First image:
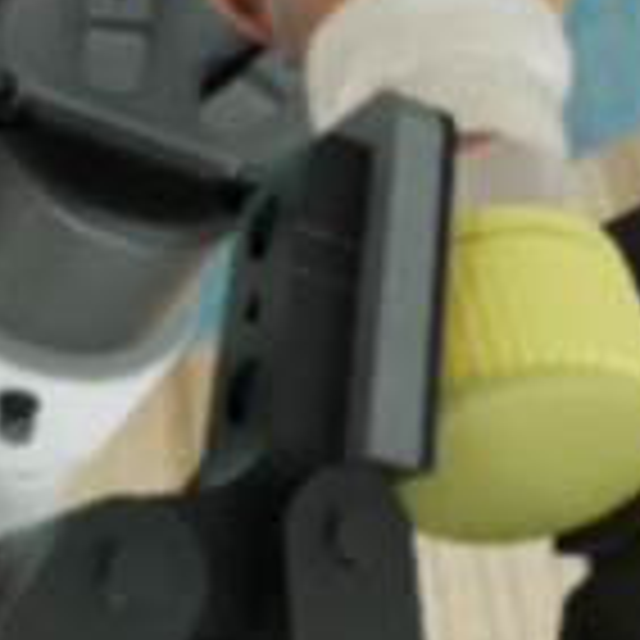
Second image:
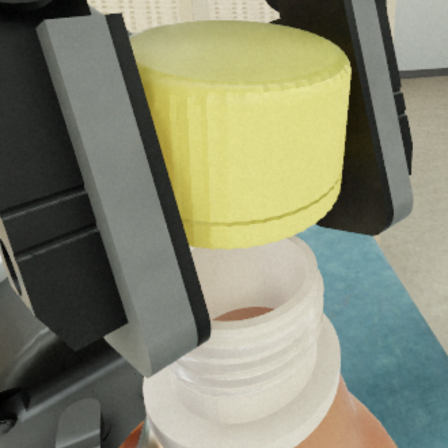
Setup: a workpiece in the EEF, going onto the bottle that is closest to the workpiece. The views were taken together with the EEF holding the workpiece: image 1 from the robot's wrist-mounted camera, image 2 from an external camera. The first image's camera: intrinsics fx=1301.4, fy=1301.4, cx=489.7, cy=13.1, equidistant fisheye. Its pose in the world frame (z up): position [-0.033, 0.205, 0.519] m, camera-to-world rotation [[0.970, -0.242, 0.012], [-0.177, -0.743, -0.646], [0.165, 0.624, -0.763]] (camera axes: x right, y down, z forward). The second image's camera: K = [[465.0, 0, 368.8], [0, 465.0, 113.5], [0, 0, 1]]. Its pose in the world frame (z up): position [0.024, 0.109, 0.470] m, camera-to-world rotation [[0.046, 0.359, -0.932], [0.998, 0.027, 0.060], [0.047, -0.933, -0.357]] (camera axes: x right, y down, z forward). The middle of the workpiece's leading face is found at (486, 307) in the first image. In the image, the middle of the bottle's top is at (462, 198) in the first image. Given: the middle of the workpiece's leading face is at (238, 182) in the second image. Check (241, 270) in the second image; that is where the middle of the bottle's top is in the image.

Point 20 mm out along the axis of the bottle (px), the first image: (491, 336)
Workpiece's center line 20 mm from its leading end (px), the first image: (531, 456)
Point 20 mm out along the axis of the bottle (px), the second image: (234, 160)
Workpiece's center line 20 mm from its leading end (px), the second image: (237, 55)
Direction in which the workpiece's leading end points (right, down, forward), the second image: [-0.11, 0.90, 0.41]
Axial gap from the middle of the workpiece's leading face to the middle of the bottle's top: 16.4 mm
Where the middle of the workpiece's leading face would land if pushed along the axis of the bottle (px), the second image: (243, 270)
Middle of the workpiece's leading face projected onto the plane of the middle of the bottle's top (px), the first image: (462, 196)
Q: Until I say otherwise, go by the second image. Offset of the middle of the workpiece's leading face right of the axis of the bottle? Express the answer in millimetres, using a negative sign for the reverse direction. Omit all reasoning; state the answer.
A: 0.3
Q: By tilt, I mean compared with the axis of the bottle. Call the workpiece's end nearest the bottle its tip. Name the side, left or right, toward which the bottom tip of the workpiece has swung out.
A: left
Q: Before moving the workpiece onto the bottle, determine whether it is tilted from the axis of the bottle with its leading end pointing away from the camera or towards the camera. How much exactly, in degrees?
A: Away, 5°
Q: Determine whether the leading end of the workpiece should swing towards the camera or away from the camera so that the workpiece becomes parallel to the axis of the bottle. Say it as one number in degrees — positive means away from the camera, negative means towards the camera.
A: -5
